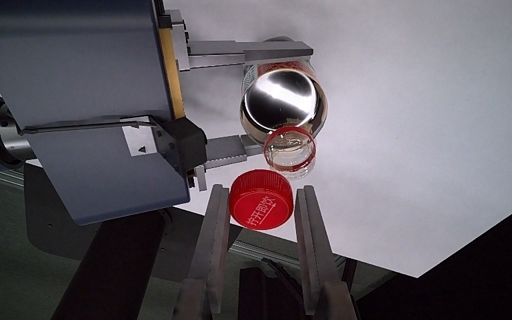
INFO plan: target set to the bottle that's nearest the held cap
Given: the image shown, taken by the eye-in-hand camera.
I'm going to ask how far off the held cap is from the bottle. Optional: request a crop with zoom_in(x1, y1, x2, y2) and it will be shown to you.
zoom_in(190, 100, 400, 310)
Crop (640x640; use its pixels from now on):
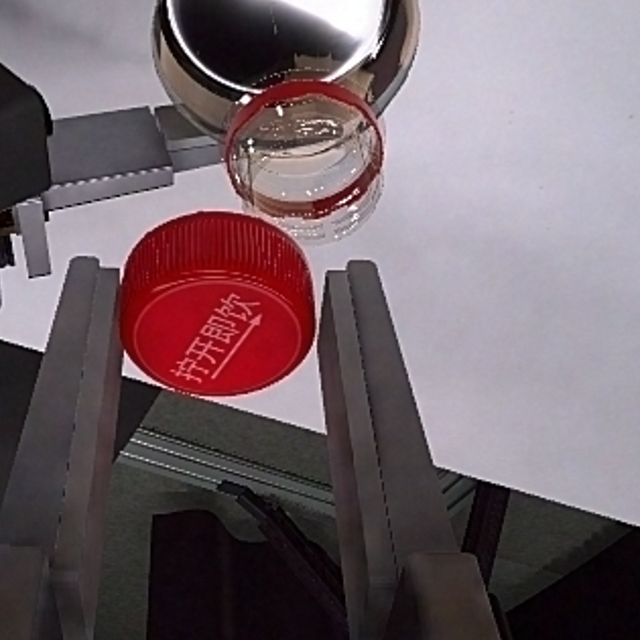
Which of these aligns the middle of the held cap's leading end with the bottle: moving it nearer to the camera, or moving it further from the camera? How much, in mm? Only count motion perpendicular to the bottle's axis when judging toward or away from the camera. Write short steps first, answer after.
Leading end at (216, 280), bottle at (310, 195)
Gap along the axis ≈ 23.2 mm
Pushed straight on, it lands at (214, 190)
Its miss has a component of 14.8 px nearer to the camera
Scale that way ≈ 4.34 px/mm
Offset = 14.8 / 4.34 = 3.4 mm
Final answer: 3.4 mm further
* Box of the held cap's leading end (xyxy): [123, 208, 310, 343]
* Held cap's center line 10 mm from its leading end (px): (217, 327)
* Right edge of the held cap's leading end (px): (310, 273)
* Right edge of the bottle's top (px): (381, 189)
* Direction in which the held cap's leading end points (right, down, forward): [0.01, -0.62, 0.79]
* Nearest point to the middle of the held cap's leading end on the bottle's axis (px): (325, 286)
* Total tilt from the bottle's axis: 1 degree
